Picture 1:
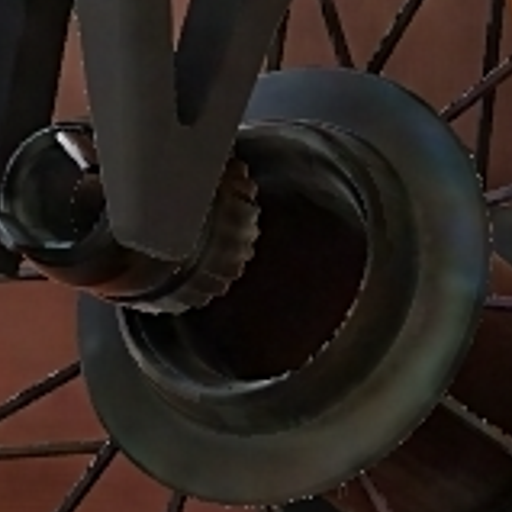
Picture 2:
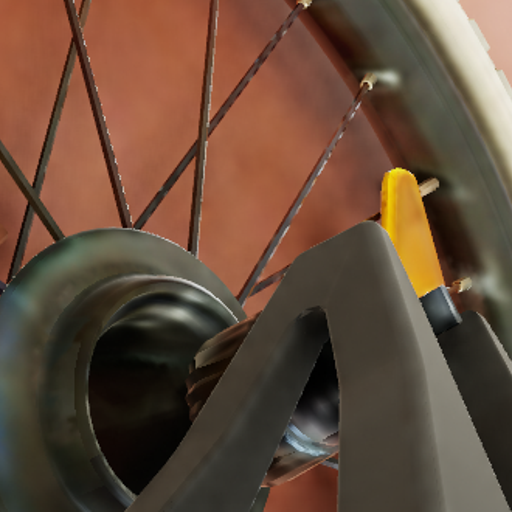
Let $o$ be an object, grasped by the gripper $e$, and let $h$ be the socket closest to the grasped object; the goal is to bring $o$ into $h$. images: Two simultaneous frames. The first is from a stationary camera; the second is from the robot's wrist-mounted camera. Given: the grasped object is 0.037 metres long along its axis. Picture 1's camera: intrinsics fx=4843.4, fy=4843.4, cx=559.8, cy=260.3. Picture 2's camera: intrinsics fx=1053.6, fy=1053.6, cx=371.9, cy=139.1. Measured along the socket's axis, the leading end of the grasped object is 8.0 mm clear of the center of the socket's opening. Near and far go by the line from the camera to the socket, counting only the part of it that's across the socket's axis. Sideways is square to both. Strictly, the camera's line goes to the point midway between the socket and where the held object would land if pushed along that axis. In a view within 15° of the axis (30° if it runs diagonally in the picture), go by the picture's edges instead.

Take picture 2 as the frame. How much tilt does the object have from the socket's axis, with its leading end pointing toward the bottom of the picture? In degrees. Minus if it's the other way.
11

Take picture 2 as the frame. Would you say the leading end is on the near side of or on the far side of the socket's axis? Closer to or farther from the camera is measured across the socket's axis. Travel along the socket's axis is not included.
far side

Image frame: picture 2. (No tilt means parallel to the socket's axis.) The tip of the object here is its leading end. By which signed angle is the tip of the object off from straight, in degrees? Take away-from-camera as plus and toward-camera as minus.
-9°

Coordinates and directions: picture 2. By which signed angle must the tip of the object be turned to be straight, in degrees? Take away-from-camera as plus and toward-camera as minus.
+9°
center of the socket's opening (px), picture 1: (245, 258)
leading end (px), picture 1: (184, 221)
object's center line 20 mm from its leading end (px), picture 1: (105, 205)
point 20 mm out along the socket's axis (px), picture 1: (169, 204)
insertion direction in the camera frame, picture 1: [0.41, 0.33, 0.85]
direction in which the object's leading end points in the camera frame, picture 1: [0.41, 0.09, 0.91]
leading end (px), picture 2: (235, 416)
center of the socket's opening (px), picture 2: (182, 396)
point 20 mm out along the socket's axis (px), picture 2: (275, 368)
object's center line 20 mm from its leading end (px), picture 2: (337, 359)
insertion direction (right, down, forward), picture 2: [-0.76, 0.33, 0.56]
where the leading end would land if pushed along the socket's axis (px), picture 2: (199, 425)
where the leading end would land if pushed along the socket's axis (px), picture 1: (214, 242)

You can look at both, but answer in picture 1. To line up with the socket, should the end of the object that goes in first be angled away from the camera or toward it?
toward
